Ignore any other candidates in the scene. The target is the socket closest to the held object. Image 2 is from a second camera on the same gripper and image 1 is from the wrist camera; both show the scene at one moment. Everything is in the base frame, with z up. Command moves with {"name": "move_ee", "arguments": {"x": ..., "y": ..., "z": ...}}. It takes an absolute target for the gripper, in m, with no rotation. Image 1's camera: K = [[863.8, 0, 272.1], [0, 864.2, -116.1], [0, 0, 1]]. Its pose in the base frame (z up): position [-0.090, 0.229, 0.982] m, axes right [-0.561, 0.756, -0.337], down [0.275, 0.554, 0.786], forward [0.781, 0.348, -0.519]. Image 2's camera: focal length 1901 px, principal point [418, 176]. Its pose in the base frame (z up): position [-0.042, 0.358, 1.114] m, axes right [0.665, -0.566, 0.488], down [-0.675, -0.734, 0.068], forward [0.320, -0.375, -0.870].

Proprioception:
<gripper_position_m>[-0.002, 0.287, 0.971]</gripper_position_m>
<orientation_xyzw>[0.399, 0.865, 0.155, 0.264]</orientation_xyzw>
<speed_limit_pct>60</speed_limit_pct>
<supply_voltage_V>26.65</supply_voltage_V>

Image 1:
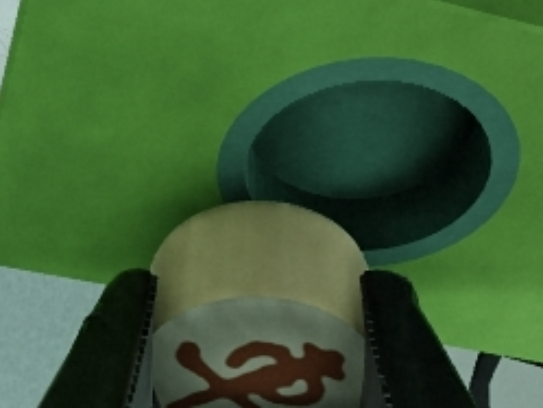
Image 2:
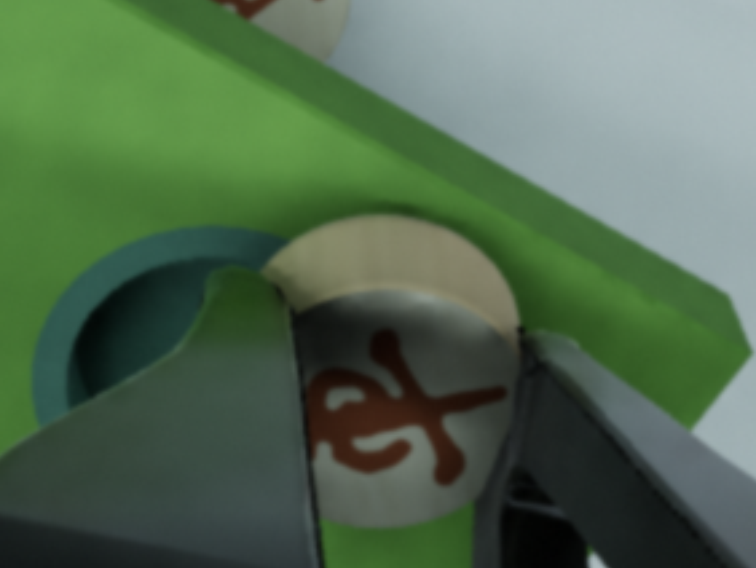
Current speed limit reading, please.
60%

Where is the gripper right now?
[-0.002, 0.287, 0.971]

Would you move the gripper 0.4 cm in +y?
{"name": "move_ee", "arguments": {"x": -0.002, "y": 0.291, "z": 0.971}}

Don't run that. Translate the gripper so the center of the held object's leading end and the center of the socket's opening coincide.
{"name": "move_ee", "arguments": {"x": -0.014, "y": 0.288, "z": 0.958}}
